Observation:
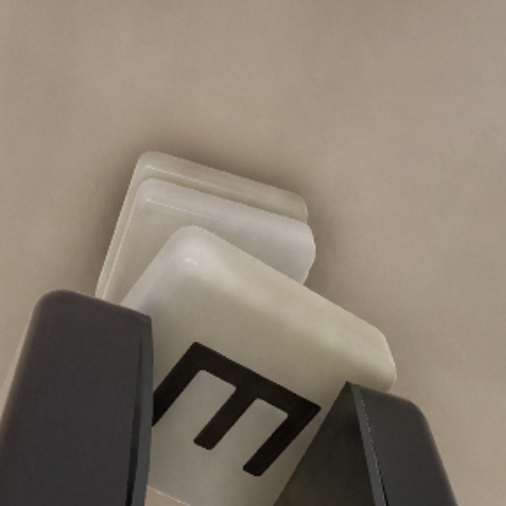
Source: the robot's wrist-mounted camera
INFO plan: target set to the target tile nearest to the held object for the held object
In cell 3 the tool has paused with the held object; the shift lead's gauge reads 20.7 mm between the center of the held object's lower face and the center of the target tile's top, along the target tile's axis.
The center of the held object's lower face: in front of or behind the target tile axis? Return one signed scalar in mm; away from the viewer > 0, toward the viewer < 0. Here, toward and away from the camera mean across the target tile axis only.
-7.7
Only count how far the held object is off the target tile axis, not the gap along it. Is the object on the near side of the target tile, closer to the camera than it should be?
Yes
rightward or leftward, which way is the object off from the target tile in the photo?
rightward
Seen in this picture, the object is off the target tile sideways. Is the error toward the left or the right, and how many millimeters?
Toward the right, 1.6 mm
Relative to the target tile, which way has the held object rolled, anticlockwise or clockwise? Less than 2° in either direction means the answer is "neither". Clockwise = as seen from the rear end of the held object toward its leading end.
clockwise
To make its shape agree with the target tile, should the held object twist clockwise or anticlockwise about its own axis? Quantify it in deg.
anticlockwise, 16°
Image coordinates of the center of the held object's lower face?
[220, 366]
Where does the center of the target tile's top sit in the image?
[202, 299]
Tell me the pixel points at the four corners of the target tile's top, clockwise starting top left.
[138, 194], [323, 248], [258, 392], [87, 348]
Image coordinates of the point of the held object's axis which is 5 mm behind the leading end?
[222, 411]
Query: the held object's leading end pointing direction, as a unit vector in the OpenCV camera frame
[-0.06, -0.43, 0.90]
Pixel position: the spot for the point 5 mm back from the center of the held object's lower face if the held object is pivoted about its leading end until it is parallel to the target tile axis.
[220, 411]
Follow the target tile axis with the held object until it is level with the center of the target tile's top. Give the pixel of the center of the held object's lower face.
[218, 235]
